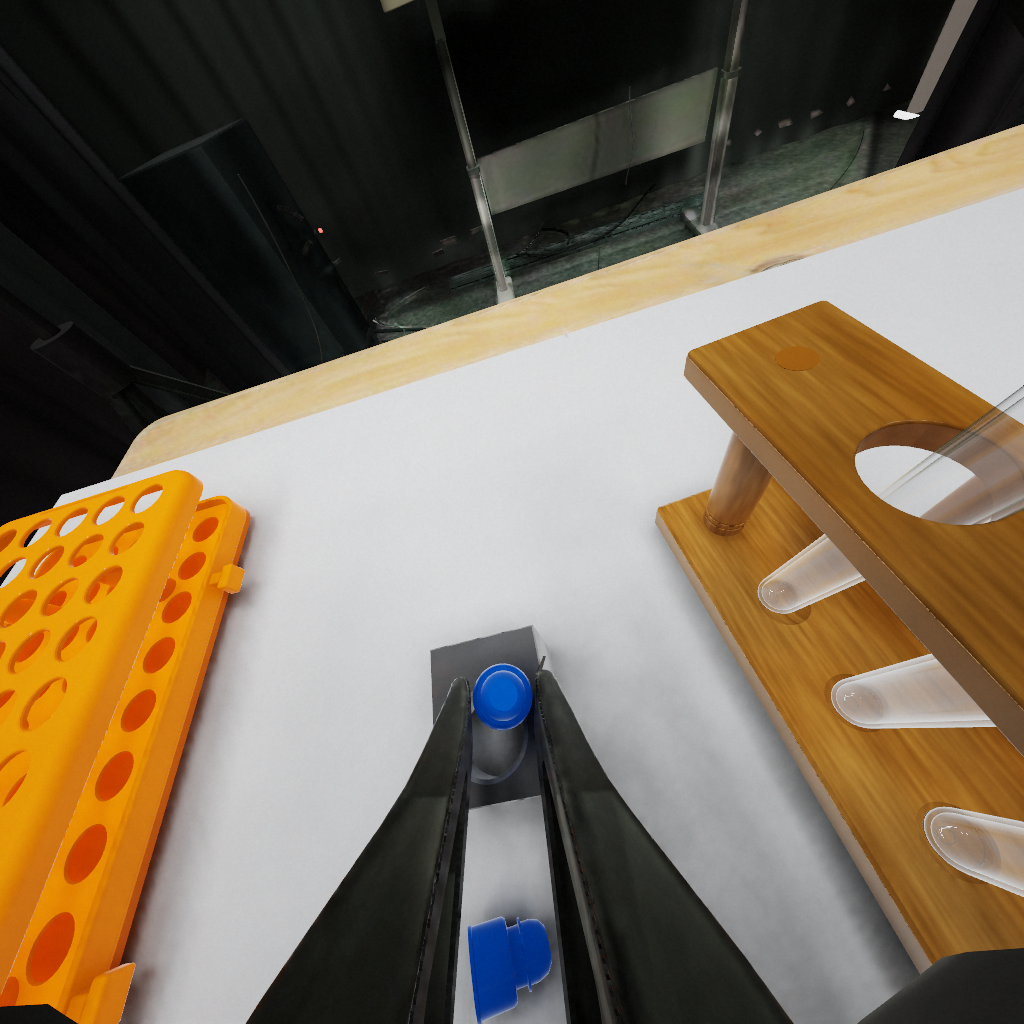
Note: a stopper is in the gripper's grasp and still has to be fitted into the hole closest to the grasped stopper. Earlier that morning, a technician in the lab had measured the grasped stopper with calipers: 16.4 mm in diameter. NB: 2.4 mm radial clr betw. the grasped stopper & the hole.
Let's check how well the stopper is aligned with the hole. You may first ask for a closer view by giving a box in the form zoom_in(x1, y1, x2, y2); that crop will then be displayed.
zoom_in(400, 590, 650, 840)
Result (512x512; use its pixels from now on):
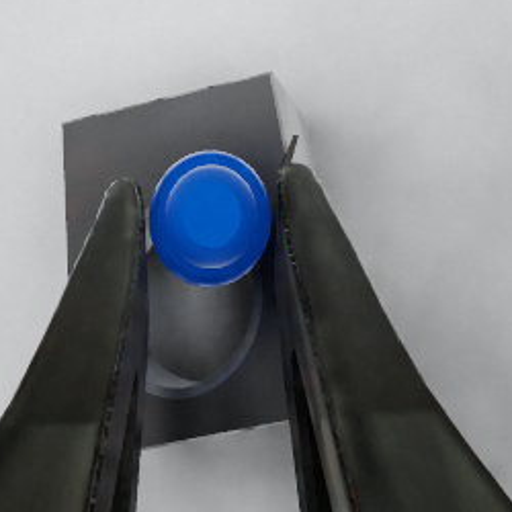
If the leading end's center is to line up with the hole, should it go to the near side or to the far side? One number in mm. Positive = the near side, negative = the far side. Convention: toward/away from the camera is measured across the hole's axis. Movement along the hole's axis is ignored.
-3.3
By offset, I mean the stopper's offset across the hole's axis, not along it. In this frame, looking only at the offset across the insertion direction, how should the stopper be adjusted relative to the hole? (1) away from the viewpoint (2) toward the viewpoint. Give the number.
1
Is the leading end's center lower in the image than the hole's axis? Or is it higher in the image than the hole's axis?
Higher
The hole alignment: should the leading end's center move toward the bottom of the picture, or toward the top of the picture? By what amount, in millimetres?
Down, 9.7 mm
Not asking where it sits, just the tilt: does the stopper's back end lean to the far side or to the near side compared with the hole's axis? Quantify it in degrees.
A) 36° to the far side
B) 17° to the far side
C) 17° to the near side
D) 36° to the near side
C
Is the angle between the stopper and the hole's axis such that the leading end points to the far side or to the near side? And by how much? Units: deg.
Far side, 17°
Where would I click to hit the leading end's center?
[209, 217]
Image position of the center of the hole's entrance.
[178, 292]
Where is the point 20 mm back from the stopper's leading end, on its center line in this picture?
[211, 214]
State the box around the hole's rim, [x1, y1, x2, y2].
[105, 206, 254, 387]
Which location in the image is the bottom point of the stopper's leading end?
[195, 285]
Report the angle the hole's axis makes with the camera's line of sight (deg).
17°
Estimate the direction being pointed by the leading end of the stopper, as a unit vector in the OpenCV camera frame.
[-0.04, 0.46, 0.89]
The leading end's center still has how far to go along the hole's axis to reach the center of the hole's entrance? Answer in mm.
4.0 mm
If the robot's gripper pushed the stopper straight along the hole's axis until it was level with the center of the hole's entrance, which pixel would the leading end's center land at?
[216, 220]
